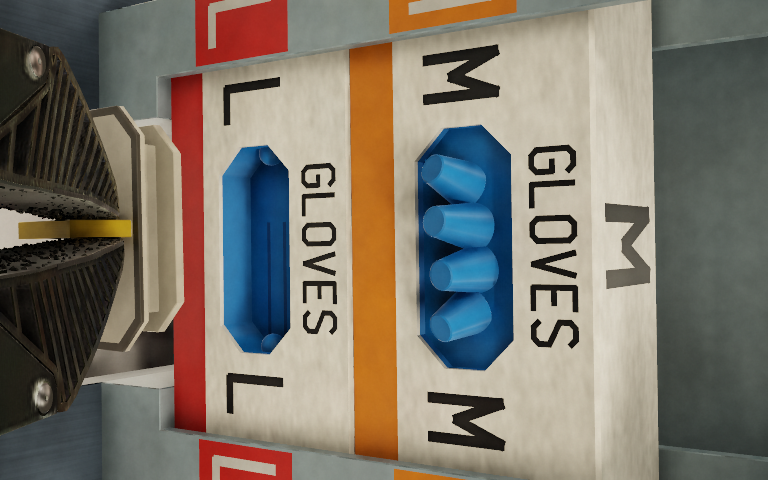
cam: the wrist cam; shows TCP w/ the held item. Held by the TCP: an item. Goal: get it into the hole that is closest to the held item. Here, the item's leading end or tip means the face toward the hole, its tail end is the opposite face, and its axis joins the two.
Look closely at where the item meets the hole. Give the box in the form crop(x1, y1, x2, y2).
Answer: crop(20, 60, 410, 450)
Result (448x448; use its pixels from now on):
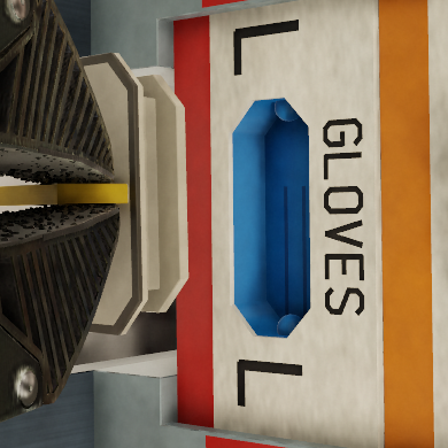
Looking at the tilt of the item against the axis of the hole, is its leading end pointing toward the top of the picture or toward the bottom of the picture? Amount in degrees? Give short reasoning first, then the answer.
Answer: Leading end at [148, 194]
20 mm back along its center line: [67, 194]
If it were straight, that would be at [70, 193]
The difference has a component of 1.6 px toward the bottom of the picture
At about 5.04 px/mm, that's 1.6 / 5.04 = 0.3 mm
Its tail end leans asin(0.3 / 20) = 1° that way, so its leading end points toward the top of the picture
Answer: 1° up
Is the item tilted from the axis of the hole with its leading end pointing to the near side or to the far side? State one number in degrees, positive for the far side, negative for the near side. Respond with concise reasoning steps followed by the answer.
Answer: If it were straight, the item would be seen about 48° from end-on
It's seen about 52° from end-on
Its tail end leans 52 - 48 = 4° to the far side, so its leading end points to the near side
Answer: -4
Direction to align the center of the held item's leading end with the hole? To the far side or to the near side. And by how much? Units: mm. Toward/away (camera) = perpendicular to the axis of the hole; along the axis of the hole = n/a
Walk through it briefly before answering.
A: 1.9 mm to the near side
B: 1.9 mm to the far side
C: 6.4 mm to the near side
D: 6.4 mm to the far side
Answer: Leading end at [148, 194], hole at [268, 217]
Gap along the axis ≈ 35.9 mm
Pushed straight in, it lands at [262, 195]
Its miss has a component of 5.8 px to the far side
Scale that way ≈ 3.09 px/mm
Offset = 5.8 / 3.09 = 1.9 mm
Answer: A
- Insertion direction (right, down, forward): [0.55, 0.00, 0.83]
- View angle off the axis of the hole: 42°
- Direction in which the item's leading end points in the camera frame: [0.60, -0.02, 0.80]
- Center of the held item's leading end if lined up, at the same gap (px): [155, 219]
